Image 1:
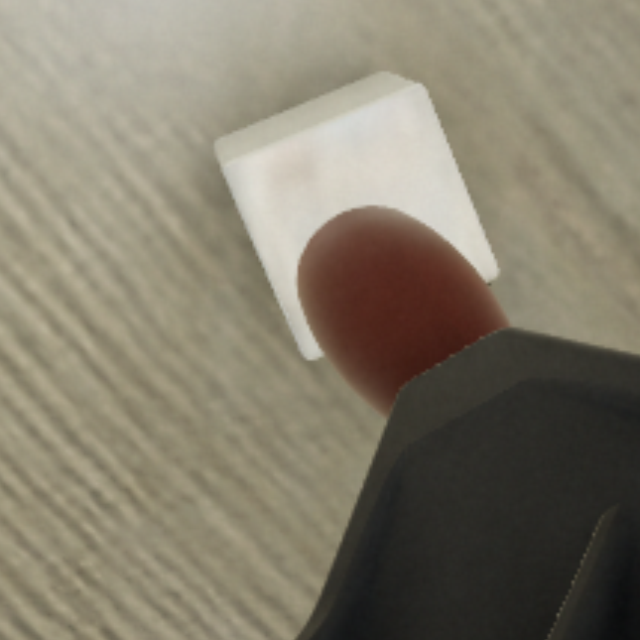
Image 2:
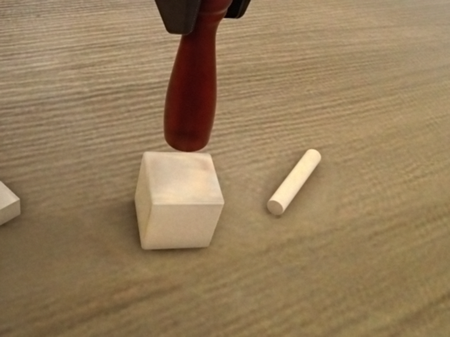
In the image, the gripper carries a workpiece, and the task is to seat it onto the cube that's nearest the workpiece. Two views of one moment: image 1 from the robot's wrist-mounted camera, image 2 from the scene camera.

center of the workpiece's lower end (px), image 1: [367, 274]
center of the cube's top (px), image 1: [365, 225]
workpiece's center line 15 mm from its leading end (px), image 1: [400, 315]
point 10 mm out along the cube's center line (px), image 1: [378, 240]
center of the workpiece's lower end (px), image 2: [186, 136]
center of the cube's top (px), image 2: [183, 175]
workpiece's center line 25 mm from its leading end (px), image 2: [192, 86]
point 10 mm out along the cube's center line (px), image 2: [187, 157]
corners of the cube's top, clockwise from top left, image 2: [143, 150], [210, 151], [225, 201], [152, 202]
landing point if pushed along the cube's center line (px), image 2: [178, 169]
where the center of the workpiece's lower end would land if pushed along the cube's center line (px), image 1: [345, 244]
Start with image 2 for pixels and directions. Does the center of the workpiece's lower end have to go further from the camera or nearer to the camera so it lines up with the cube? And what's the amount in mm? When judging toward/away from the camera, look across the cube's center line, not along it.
2.9 mm nearer
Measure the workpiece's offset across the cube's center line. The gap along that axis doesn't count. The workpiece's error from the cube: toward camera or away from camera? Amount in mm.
Away from camera, 2.9 mm.
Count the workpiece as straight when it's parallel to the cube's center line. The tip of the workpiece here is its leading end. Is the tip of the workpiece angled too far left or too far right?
Too far right
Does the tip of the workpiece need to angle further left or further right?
Further left
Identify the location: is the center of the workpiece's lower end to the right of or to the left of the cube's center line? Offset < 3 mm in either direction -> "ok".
ok
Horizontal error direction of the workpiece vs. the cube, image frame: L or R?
L
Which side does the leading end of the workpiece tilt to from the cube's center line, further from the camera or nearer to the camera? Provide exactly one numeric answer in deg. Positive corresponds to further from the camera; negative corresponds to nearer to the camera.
4
